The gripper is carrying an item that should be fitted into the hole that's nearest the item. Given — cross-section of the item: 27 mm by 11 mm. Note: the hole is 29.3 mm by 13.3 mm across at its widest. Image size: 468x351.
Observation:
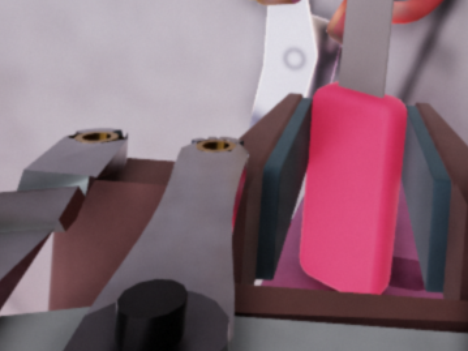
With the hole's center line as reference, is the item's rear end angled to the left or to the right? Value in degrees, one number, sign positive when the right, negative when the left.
1
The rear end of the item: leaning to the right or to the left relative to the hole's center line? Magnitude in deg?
1 degree right
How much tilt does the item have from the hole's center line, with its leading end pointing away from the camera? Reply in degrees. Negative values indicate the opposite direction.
-2
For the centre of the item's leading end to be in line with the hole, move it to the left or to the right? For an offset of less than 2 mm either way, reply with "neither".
Right
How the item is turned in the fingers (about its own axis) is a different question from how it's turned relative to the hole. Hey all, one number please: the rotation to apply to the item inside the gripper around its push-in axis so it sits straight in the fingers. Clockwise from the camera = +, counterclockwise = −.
-30°
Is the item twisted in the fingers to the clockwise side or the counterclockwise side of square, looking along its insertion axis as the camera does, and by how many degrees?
the clockwise side, 30 degrees
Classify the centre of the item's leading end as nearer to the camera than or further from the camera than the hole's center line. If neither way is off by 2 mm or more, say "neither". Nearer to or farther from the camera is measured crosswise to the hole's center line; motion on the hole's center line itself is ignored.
Nearer
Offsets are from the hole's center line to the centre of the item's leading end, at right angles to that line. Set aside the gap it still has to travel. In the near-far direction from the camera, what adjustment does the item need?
Move it farther from the camera.
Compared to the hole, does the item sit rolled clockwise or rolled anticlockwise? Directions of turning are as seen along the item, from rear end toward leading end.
Clockwise
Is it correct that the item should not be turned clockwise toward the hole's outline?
Yes
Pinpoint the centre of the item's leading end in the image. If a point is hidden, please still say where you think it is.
(342, 281)
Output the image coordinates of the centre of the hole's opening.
(379, 268)
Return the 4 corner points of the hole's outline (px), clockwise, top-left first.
(337, 246), (427, 262), (426, 292), (328, 275)
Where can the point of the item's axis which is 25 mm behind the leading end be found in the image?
(350, 202)
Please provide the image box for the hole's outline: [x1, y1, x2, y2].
[328, 246, 427, 292]
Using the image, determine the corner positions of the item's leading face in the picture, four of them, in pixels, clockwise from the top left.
(299, 273), (319, 256), (387, 289), (369, 310)
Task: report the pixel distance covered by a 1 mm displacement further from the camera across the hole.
2.3
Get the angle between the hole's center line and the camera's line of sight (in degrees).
52
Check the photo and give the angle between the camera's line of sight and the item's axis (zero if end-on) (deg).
53
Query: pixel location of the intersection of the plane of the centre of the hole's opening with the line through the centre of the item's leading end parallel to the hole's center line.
(342, 285)
